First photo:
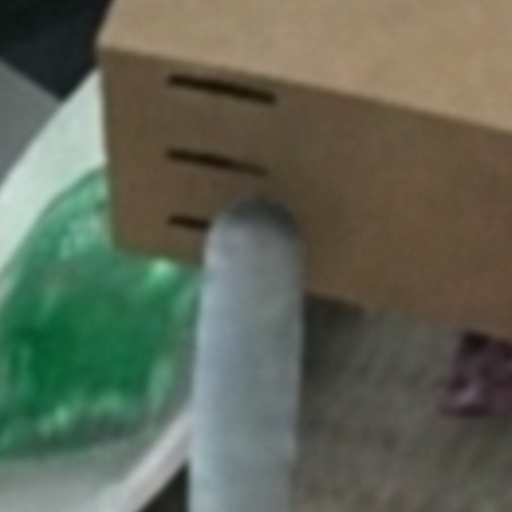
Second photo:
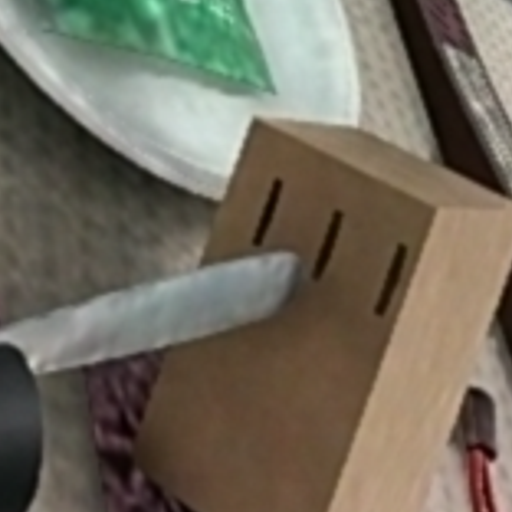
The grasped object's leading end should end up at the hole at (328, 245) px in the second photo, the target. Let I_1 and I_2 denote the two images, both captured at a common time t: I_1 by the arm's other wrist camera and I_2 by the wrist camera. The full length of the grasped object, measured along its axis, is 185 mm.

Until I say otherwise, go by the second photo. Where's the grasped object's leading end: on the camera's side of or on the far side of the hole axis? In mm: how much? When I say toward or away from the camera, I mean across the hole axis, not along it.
3.3 mm to the far side
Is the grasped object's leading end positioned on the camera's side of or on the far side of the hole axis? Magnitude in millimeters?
3.3 mm to the far side
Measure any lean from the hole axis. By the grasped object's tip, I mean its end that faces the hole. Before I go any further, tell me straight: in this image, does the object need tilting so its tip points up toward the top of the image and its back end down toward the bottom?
No
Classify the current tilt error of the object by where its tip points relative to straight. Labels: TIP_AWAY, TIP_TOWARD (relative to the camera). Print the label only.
TIP_TOWARD
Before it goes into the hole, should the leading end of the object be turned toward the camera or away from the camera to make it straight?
away
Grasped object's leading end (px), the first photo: [257, 197]
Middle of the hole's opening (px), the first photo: [217, 161]
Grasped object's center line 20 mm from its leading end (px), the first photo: [250, 328]
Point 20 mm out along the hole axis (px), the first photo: [179, 279]
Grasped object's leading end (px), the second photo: [302, 277]
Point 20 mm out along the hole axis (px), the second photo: [269, 247]
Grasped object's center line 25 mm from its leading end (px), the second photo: [211, 300]
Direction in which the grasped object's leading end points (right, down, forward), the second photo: [0.64, 0.05, 0.77]
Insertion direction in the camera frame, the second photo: [0.54, 0.20, 0.82]
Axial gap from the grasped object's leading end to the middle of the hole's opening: 4.2 mm
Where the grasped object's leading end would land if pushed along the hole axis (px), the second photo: [314, 276]
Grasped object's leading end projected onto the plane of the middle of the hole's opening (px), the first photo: [264, 173]
